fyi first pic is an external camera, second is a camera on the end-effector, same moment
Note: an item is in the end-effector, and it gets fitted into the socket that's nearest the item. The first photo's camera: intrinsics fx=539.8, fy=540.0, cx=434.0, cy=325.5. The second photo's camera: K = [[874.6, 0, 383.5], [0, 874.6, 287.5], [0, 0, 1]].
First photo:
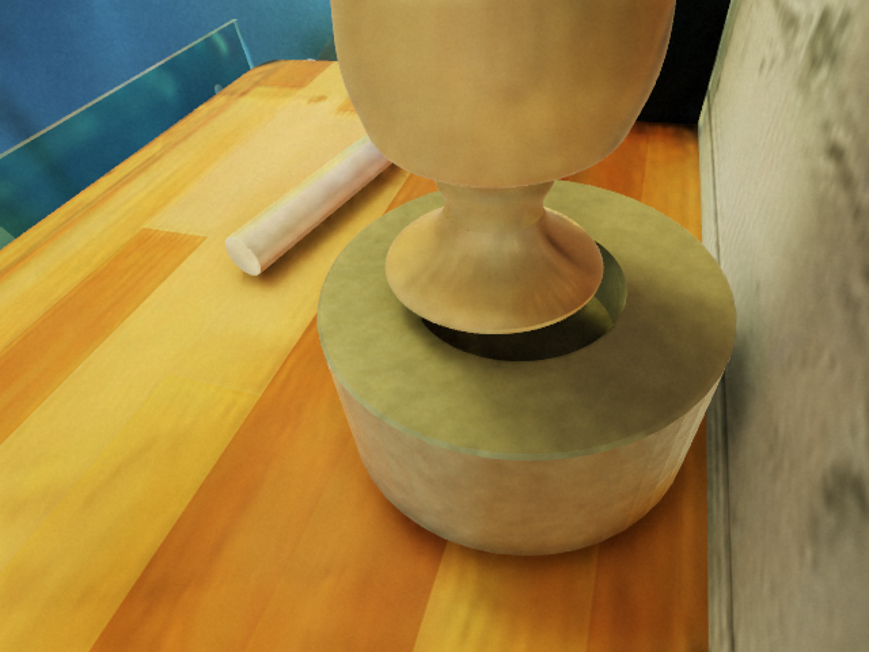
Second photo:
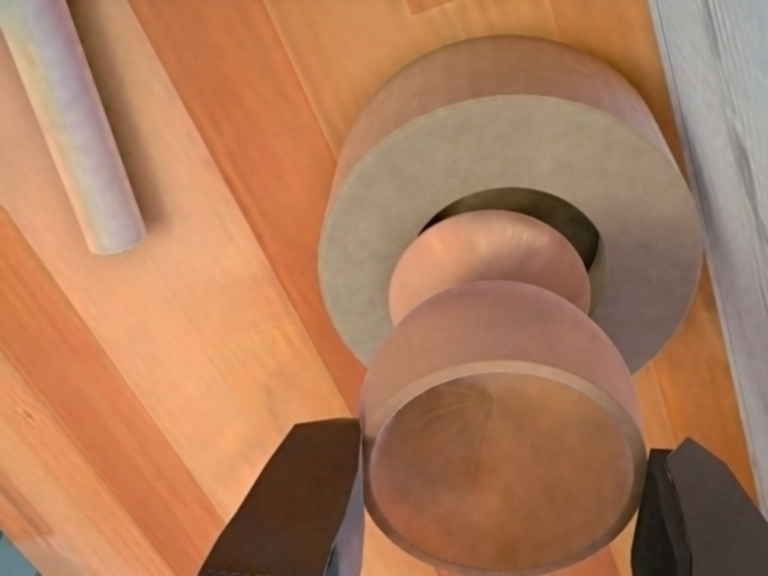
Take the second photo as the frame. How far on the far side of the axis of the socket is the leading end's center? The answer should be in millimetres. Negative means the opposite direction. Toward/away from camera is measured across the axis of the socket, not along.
2.2

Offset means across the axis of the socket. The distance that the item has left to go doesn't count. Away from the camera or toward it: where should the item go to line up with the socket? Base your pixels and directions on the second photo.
Toward it

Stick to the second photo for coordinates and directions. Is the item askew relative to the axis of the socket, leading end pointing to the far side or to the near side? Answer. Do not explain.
far side
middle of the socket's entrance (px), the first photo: (515, 281)
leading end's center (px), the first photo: (492, 267)
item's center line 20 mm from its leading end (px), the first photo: (494, 176)
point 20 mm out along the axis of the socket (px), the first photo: (517, 196)
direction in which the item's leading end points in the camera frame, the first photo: [0.05, 0.74, 0.67]
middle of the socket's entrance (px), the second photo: (506, 276)
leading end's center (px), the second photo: (488, 296)
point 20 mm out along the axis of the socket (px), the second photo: (511, 331)
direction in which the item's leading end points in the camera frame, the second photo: [0.07, -0.50, 0.86]
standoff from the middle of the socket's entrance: 3.7 mm
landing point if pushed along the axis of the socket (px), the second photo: (487, 286)
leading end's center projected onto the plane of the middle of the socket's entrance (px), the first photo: (492, 281)
